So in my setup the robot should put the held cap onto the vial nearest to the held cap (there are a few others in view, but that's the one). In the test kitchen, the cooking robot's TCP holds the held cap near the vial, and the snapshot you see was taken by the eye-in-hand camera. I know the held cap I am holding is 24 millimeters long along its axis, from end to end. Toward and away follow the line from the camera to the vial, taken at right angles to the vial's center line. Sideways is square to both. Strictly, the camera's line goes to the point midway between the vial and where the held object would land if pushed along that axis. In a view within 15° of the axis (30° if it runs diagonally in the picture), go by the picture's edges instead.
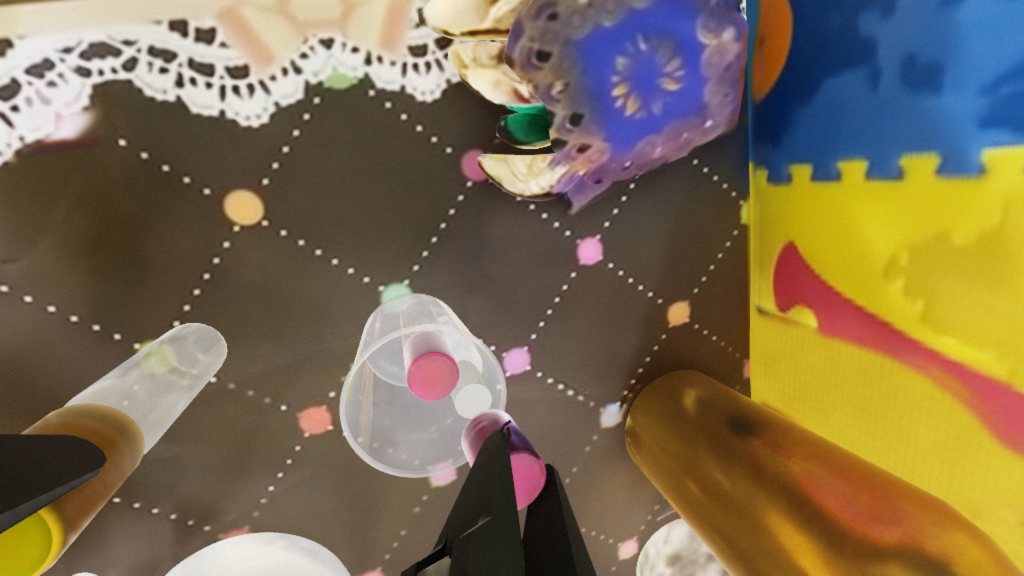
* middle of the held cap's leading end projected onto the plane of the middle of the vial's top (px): (476, 406)
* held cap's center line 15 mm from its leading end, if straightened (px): (502, 466)
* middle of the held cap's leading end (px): (489, 436)
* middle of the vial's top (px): (473, 401)
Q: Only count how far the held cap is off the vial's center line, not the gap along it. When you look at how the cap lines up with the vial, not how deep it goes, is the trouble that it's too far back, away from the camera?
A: Yes
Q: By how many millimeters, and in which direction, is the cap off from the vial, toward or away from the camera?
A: 2 mm away from the camera
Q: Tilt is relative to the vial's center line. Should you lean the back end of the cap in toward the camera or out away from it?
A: away
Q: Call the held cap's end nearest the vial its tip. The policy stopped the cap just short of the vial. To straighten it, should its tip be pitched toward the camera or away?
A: Its tip should be pitched toward the camera.
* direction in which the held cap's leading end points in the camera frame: [-0.33, -0.16, 0.93]
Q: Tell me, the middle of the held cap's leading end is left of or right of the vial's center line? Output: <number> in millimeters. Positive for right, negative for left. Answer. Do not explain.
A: 0
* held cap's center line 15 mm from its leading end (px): (505, 463)
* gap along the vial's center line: 19 mm
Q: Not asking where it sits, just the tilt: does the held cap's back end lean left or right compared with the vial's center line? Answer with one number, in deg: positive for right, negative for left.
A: 4
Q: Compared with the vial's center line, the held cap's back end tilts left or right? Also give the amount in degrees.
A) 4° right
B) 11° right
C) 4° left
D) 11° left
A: A
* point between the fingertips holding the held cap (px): (518, 446)
